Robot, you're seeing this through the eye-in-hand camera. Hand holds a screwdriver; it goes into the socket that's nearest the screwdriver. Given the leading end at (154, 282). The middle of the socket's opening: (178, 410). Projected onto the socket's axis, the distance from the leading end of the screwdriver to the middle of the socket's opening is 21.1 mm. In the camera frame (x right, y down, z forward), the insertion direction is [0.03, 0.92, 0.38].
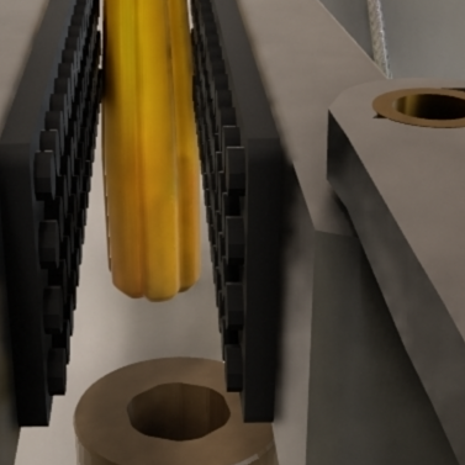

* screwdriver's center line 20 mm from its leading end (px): (150, 156)
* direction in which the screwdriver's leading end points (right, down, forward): [0.03, 0.85, 0.53]
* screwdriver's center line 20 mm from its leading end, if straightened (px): (150, 145)
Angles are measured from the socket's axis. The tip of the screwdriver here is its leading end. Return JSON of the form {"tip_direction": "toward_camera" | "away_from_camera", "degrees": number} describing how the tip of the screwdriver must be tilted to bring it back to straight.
{"tip_direction": "toward_camera", "degrees": 10}
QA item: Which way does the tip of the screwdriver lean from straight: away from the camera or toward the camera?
The tip leans 10° away from the camera.
